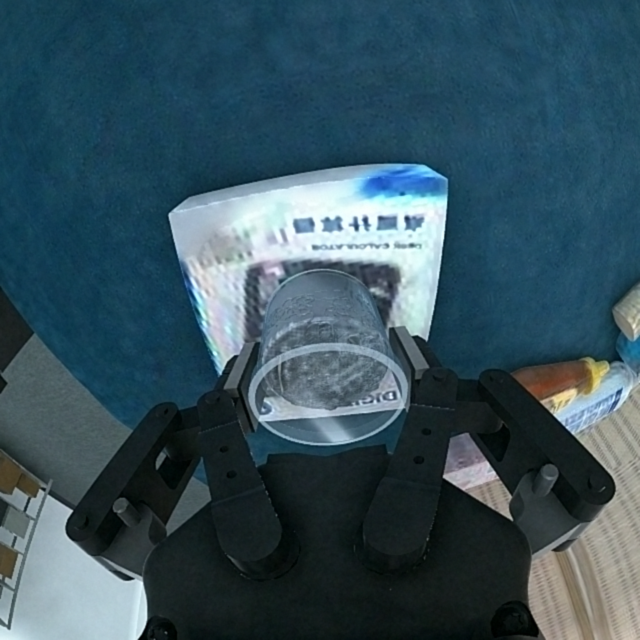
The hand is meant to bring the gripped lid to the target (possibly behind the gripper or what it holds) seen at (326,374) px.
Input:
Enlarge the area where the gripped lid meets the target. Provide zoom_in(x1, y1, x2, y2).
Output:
zoom_in(230, 210, 500, 480)
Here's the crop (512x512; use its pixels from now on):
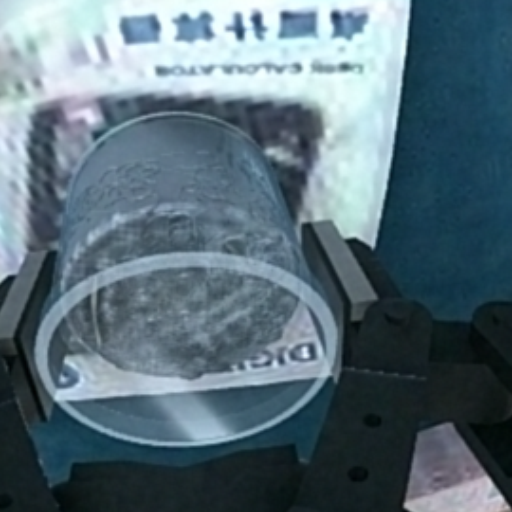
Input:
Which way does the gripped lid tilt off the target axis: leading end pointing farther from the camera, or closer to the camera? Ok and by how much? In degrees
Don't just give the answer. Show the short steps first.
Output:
Leading end at (186, 342)
10 mm back along its center line: (188, 382)
If it were straight, that would be at (189, 381)
The difference has a component of 0.5 px farther from the camera
At about 3.17 px/mm, that's 0.5 / 3.17 = 0.2 mm
Its tail end leans asin(0.2 / 10) = 1° that way, so its leading end points closer to the camera
Final answer: 1° closer
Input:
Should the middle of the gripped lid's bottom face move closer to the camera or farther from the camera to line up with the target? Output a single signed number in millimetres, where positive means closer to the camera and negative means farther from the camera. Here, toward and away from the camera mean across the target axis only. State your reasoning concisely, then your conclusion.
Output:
Leading end at (186, 342), target at (182, 311)
Gap along the axis ≈ 11.4 mm
Pushed straight on, it lands at (182, 303)
Its miss has a component of 7.8 px closer to the camera
Scale that way ≈ 3.23 px/mm
Offset = 7.8 / 3.23 = 2.4 mm
Final answer: -2.4
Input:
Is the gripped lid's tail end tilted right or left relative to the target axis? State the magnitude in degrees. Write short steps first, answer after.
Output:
Leading end at (186, 342)
10 mm back along its center line: (188, 382)
If it were straight, that would be at (189, 381)
The difference has a component of 1.3 px left
At about 5.24 px/mm, that's 1.3 / 5.24 = 0.2 mm
Its tail end leans asin(0.2 / 10) = 1° that way, so its leading end points right
Final answer: 1° left
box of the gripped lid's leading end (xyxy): [40, 228, 330, 422]
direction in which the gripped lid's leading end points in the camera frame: [-0.03, -0.59, 0.80]
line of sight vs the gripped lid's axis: 49°
